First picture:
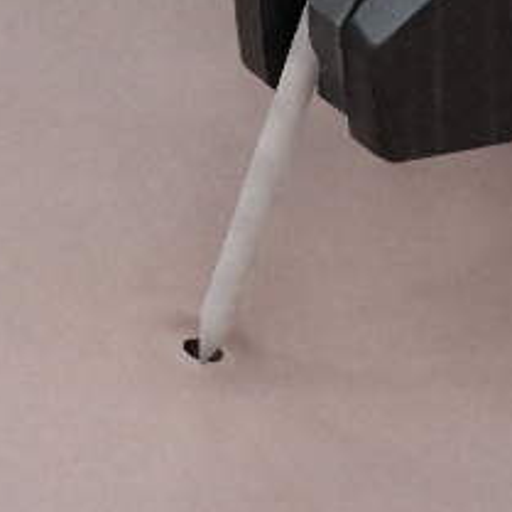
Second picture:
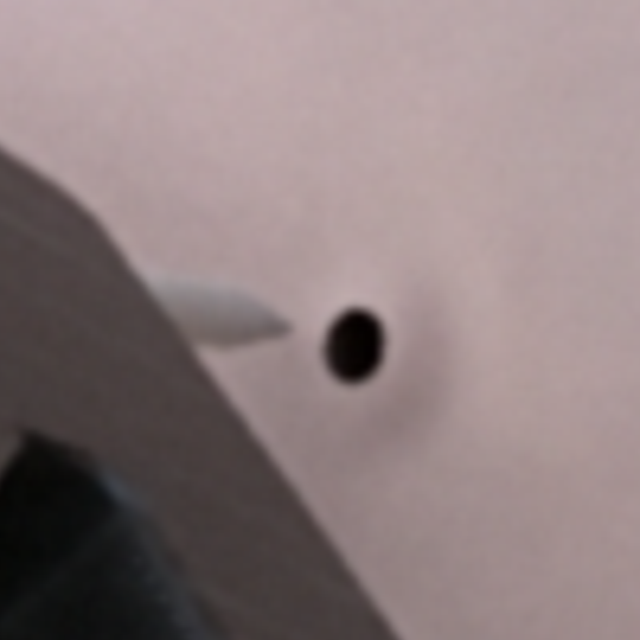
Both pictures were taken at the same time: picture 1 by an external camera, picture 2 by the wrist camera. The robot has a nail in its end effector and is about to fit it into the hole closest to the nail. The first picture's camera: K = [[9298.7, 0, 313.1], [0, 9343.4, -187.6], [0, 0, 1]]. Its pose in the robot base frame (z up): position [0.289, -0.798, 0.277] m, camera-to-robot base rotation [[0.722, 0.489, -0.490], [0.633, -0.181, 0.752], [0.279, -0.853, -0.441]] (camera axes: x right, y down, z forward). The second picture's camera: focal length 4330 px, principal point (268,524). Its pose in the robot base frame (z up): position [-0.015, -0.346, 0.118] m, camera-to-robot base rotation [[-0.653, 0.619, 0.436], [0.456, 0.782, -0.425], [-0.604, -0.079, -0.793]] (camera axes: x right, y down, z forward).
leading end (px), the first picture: (202,363)
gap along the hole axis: 0 mm
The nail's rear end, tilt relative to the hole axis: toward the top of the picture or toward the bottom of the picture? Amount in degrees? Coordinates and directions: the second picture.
0 degrees
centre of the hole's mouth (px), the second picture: (354,345)
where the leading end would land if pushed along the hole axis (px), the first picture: (200,370)
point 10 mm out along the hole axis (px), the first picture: (250,204)
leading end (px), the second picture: (288,328)
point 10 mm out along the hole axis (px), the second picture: (148,307)
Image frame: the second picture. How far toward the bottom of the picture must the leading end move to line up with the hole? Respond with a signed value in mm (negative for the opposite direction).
0
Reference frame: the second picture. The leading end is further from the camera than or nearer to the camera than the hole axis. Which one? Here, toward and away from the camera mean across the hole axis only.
further
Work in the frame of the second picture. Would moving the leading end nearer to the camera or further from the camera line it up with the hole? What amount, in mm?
2 mm nearer
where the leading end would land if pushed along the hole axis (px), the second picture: (297,330)
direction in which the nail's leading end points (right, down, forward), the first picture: [-0.29, 0.85, 0.45]
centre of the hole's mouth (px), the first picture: (203,350)
